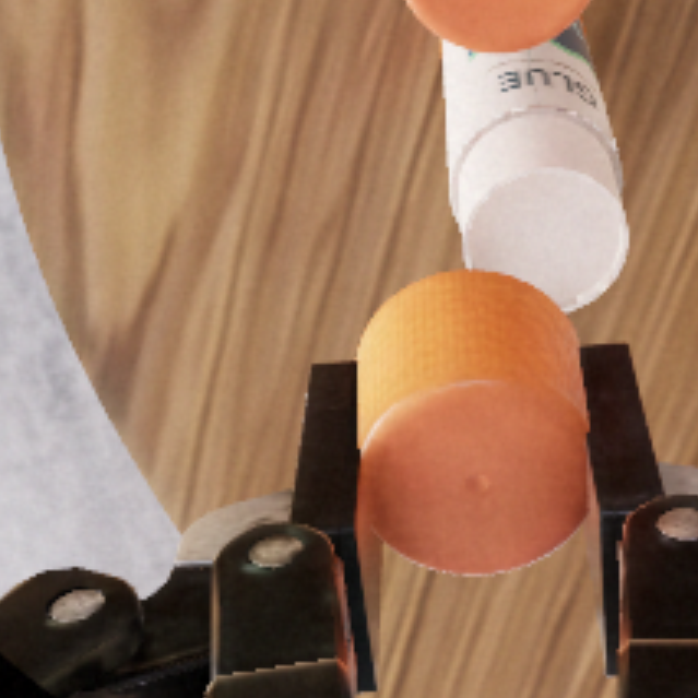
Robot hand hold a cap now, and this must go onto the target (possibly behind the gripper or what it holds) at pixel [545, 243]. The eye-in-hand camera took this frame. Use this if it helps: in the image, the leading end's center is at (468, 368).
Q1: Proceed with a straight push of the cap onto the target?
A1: Not yet. Shift the cap 12.0 mm right and 3.3 mm to the far side. Then slide it straight on.
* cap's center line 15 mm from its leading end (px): (473, 436)
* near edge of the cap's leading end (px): (455, 269)
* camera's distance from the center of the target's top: 22.7 cm
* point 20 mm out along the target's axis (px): (556, 310)
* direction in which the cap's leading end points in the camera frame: [-0.01, -0.52, 0.85]
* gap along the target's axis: 38.0 mm
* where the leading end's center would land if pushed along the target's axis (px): (460, 233)
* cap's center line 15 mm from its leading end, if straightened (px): (473, 435)
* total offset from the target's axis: 12.4 mm
